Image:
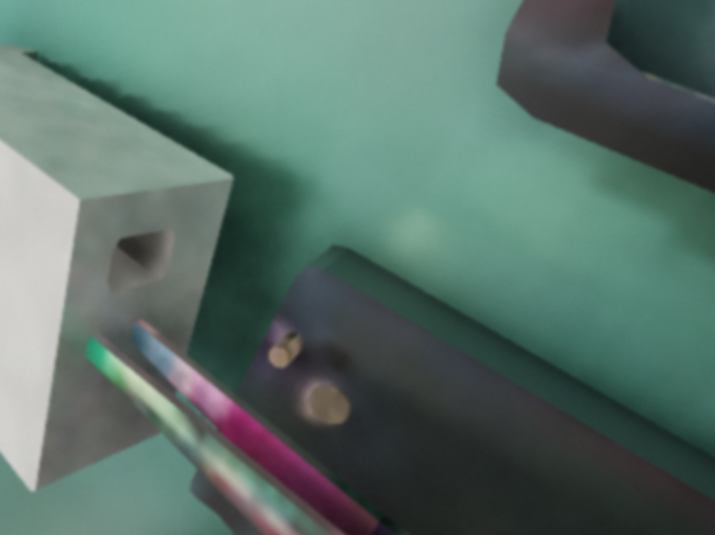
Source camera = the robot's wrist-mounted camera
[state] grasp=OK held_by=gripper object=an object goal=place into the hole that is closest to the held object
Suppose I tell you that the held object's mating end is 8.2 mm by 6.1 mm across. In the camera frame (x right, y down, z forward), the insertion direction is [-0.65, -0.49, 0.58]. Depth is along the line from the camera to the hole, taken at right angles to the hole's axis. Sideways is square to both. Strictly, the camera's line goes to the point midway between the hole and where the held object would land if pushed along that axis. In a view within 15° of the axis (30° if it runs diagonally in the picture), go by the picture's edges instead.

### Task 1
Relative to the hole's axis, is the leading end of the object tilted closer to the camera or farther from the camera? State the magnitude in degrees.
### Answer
1° closer

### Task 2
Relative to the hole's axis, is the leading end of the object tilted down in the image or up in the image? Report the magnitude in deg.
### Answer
0°

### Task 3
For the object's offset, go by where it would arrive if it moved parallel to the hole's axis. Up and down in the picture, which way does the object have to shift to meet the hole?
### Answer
Up

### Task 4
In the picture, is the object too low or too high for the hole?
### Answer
It's too low in the picture.

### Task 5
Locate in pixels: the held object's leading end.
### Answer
(114, 336)

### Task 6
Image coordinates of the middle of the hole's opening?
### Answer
(141, 260)

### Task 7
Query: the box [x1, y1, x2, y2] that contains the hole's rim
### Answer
[104, 227, 177, 295]

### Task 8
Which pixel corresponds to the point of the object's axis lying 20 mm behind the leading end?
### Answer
(226, 437)

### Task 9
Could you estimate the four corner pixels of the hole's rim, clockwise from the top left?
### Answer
(115, 239), (177, 227), (165, 279), (104, 295)

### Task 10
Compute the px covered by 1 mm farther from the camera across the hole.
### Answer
5.2

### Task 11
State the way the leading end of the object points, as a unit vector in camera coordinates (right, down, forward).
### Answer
[-0.66, -0.49, 0.57]

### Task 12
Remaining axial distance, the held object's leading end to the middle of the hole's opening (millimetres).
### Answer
0.9 mm

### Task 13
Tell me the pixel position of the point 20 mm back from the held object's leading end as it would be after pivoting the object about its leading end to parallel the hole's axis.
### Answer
(224, 437)

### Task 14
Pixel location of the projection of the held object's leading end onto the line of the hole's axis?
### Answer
(146, 264)

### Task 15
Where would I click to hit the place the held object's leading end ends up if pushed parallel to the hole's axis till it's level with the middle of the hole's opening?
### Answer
(109, 332)

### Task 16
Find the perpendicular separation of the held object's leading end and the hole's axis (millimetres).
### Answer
10.3
